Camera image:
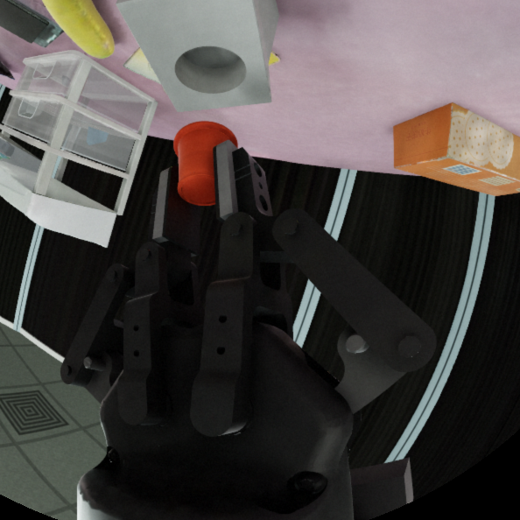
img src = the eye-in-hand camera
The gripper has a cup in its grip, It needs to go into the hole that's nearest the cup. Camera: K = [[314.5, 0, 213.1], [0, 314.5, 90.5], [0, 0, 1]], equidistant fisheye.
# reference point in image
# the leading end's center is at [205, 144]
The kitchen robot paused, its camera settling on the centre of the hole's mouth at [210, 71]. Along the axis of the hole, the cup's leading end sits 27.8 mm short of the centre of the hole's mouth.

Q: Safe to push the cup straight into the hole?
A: No. Tilt the cup's rear end 19.0° further from the camera, pivoting on its leading end. Shift the cup 22 mm nearer to the camera. Then guide it straight in.
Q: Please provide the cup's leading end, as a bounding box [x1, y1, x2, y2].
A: [173, 120, 237, 166]
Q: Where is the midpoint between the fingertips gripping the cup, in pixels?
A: [206, 178]
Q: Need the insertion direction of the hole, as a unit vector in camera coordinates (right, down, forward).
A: [0.04, -0.79, 0.61]
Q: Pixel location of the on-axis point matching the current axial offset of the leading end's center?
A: [207, 121]
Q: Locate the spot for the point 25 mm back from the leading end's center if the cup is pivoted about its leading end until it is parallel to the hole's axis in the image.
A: [202, 193]
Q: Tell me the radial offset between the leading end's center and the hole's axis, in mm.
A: 22 mm
